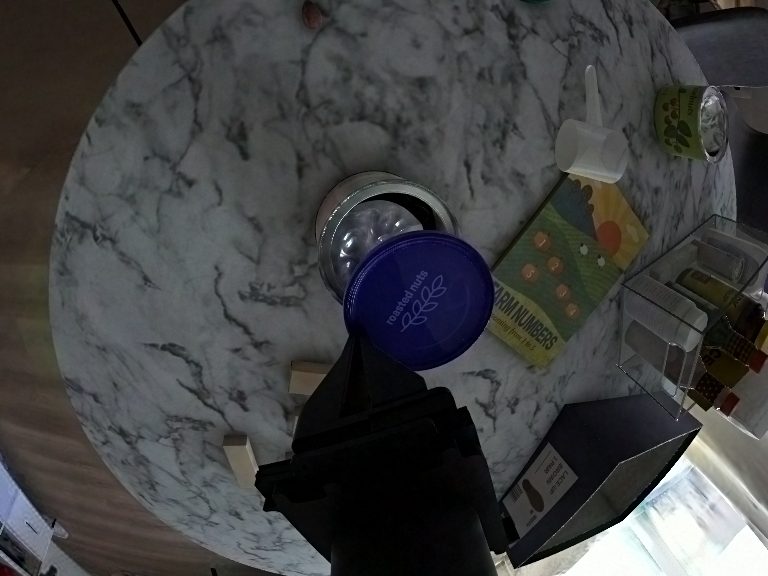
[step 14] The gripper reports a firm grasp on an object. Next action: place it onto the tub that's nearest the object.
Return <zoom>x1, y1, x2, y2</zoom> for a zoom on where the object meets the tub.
<zoom>260, 130, 600, 470</zoom>
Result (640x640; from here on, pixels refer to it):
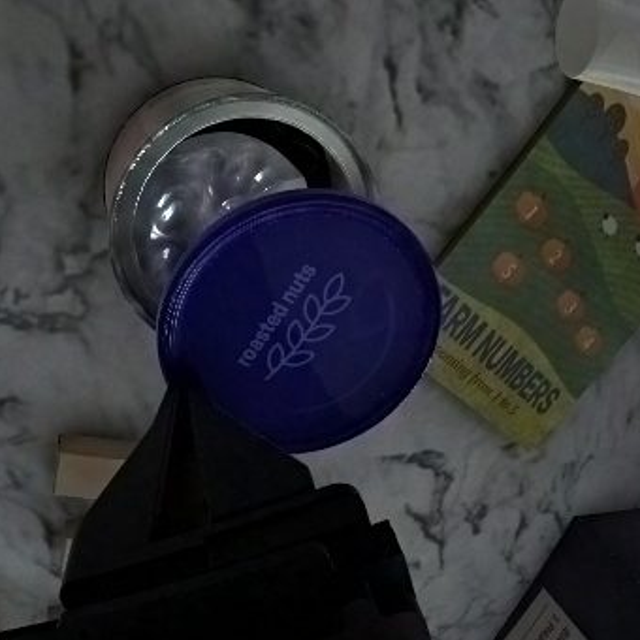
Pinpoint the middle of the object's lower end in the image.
(301, 328)
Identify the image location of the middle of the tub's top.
(250, 233)
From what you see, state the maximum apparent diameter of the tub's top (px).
279 px
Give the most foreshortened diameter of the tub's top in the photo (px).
255 px
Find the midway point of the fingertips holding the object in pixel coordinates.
(191, 391)
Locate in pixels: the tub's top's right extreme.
(380, 225)
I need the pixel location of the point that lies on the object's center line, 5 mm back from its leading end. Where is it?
(305, 335)
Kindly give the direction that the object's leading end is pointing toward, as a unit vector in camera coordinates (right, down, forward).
[-0.13, -0.41, 0.90]
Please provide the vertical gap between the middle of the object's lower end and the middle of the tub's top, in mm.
14 mm
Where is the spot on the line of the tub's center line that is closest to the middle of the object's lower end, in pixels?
(261, 248)
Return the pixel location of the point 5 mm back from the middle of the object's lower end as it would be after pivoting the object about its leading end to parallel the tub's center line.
(306, 335)
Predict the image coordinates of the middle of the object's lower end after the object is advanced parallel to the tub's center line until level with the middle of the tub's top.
(288, 309)
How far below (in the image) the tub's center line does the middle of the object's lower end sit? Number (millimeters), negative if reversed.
+26
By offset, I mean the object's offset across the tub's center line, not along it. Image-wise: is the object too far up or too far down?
Too far down
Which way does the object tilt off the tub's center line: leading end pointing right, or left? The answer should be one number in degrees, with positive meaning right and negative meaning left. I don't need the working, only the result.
+5
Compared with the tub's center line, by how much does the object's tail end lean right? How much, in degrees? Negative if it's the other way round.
-5
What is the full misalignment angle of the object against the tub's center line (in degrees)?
5°
